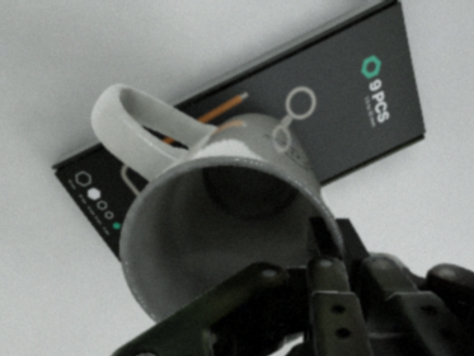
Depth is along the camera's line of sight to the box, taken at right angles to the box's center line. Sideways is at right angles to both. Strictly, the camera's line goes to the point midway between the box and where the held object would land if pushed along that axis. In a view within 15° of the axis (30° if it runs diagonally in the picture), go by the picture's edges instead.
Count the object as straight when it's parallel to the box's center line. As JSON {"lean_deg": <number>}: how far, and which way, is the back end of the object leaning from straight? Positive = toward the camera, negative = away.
{"lean_deg": 9}

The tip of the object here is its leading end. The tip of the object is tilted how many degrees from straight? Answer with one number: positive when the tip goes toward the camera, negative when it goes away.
-9°

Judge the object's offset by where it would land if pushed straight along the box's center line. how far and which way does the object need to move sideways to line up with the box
4 mm right

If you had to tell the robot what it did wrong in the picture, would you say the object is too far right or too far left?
I'd say it's too far left.

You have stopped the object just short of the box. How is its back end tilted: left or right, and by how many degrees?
Left, 11°

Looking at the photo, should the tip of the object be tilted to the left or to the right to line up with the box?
To the left.

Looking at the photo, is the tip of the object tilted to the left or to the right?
To the right.

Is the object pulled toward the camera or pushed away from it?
pushed

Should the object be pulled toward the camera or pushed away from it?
pulled
